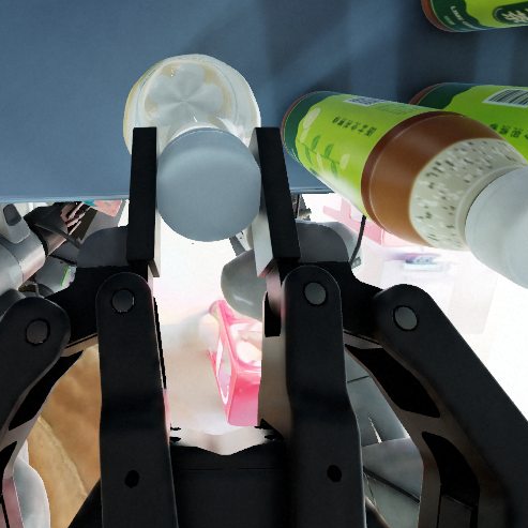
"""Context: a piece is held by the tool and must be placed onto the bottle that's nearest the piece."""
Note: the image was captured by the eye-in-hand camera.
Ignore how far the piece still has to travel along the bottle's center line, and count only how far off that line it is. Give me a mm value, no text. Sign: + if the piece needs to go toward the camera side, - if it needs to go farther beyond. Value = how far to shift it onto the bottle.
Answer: 2.9
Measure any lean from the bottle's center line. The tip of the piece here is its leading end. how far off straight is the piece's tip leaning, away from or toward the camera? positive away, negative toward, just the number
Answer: -5°
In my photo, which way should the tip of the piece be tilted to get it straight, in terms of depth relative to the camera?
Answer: Away from the camera
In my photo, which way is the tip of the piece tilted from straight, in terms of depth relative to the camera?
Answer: Toward the camera
